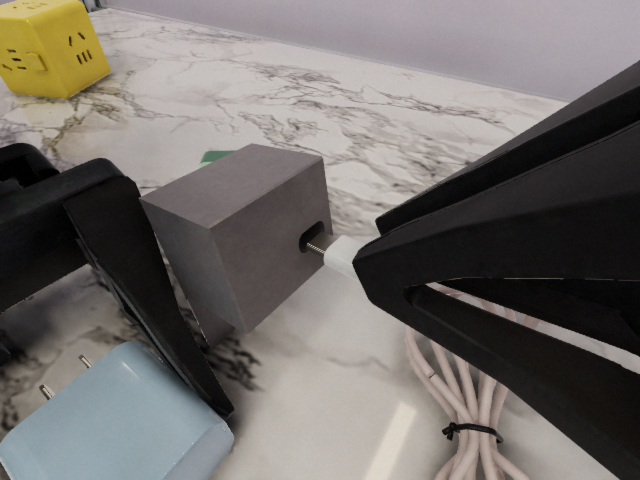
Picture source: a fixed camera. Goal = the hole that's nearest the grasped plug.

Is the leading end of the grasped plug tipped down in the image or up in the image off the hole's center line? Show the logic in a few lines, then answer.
Leading end at [314, 240]
10 mm back along its center line: [342, 253]
If it were straight, that would be at [342, 250]
The difference has a component of 2.5 px down in the image
At about 3.58 px/mm, that's 2.5 / 3.58 = 0.7 mm
Its back end leans asin(0.7 / 10) = 4° that way, so its leading end points up in the image
So: up

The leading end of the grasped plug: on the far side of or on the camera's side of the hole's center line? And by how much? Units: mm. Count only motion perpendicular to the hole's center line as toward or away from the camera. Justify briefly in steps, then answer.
Leading end at [314, 240], hole at [312, 237]
Gap along the axis ≈ 0.9 mm
Pushed straight in, it lands at [312, 239]
Its miss has a component of 0.8 px away from the camera
Scale that way ≈ 1.98 px/mm
Offset = 0.8 / 1.98 = 0.4 mm
So: far side, 0.4 mm

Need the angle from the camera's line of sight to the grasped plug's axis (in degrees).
60 degrees

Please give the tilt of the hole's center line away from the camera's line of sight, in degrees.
54 degrees

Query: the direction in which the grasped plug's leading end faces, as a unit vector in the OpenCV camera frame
[-0.79, -0.36, 0.49]

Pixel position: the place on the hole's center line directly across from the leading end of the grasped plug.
[314, 237]
